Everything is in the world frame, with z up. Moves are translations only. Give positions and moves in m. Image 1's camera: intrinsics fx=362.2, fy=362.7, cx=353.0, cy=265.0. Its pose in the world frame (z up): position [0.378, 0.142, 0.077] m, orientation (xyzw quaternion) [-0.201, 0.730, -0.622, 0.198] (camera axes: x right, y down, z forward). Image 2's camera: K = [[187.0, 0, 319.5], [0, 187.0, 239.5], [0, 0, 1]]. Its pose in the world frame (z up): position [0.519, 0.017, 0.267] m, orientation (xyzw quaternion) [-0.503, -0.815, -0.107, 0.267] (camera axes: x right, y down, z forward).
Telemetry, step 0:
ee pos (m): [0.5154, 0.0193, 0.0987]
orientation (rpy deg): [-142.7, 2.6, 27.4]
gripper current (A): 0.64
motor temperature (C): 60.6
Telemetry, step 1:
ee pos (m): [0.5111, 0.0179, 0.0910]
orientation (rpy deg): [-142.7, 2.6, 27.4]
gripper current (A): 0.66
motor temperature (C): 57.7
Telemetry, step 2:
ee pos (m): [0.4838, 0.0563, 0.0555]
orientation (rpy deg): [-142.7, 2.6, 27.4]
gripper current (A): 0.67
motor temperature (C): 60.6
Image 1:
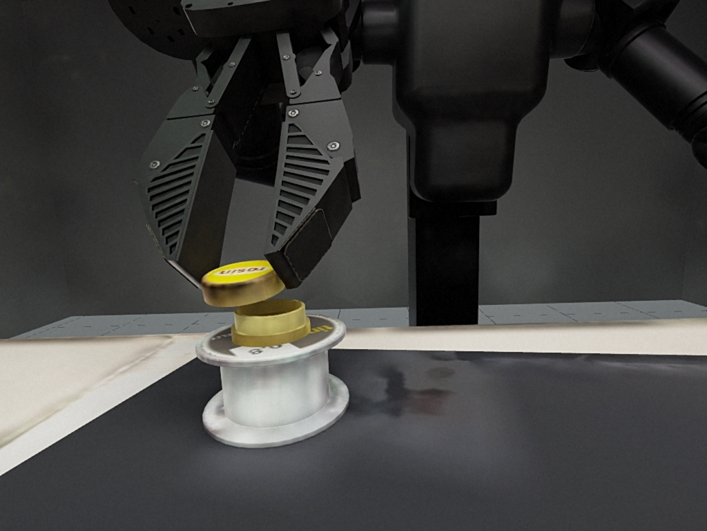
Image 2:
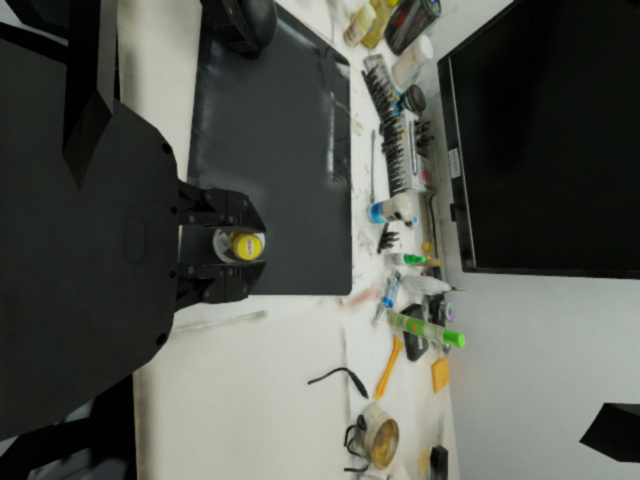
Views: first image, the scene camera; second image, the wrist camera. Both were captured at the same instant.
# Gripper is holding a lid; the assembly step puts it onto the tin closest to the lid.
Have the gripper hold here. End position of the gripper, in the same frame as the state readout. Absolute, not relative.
[0.4838, 0.0563, 0.0555]

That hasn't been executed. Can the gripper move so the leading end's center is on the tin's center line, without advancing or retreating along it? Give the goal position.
[0.4774, 0.0507, 0.0555]

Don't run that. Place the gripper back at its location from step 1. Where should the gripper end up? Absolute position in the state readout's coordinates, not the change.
[0.5111, 0.0179, 0.0910]
